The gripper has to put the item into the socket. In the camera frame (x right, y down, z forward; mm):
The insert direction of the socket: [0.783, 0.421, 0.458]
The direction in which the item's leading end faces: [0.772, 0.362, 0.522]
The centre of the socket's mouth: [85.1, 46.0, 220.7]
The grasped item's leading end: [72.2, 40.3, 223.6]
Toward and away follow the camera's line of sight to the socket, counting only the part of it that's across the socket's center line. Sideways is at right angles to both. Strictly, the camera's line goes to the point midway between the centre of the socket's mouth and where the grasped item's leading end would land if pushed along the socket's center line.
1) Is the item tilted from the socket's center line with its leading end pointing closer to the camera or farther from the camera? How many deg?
4 degrees farther
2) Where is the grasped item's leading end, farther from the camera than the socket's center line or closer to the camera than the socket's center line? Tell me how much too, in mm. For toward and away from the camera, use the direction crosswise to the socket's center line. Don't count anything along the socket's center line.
9.0 mm farther
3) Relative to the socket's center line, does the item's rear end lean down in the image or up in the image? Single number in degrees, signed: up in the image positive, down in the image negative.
-3
